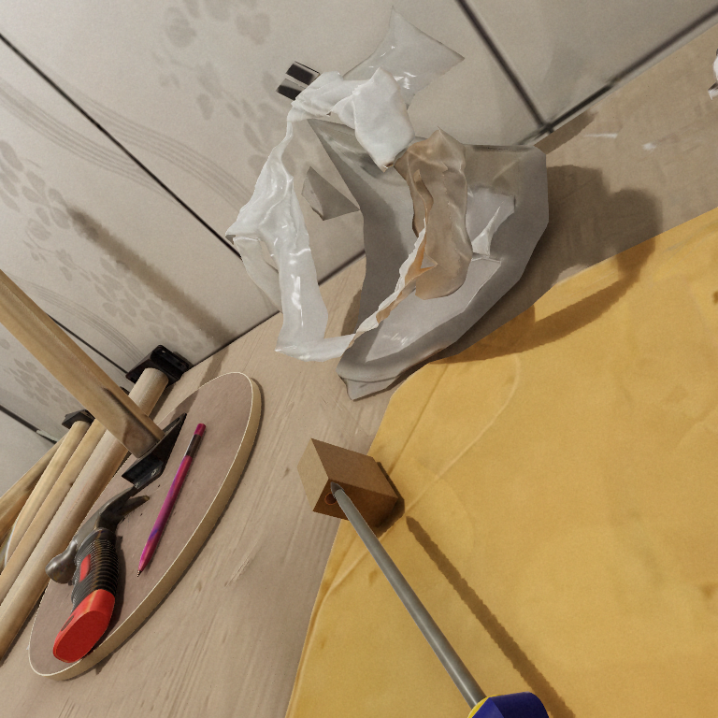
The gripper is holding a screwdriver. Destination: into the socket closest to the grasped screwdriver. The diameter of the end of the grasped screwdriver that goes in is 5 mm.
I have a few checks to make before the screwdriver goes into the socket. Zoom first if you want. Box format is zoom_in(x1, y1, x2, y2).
zoom_in(270, 430, 370, 530)
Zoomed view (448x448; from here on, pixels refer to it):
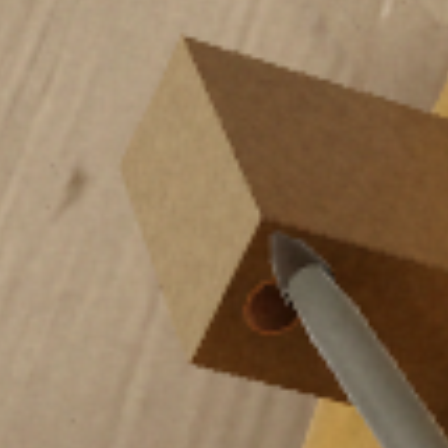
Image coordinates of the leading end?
(276, 238)
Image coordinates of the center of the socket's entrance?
(275, 306)
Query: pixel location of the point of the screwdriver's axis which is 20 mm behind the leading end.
(347, 343)
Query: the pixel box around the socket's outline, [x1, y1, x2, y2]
[247, 281, 303, 331]
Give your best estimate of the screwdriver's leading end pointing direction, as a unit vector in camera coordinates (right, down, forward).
[-0.36, -0.28, 0.89]
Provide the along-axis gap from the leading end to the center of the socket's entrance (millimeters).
2.2 mm
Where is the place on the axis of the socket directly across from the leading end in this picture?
(280, 319)
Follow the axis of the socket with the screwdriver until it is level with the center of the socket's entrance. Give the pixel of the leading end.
(271, 226)
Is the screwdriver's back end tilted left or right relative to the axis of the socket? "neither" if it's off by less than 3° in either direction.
Right
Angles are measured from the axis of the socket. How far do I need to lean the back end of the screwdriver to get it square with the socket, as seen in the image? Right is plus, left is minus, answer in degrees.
-6°
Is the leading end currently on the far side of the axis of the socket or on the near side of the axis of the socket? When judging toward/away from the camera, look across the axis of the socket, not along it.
Near side
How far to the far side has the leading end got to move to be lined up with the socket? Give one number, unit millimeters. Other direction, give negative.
8.9
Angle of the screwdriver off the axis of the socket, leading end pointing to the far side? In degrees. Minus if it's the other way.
0
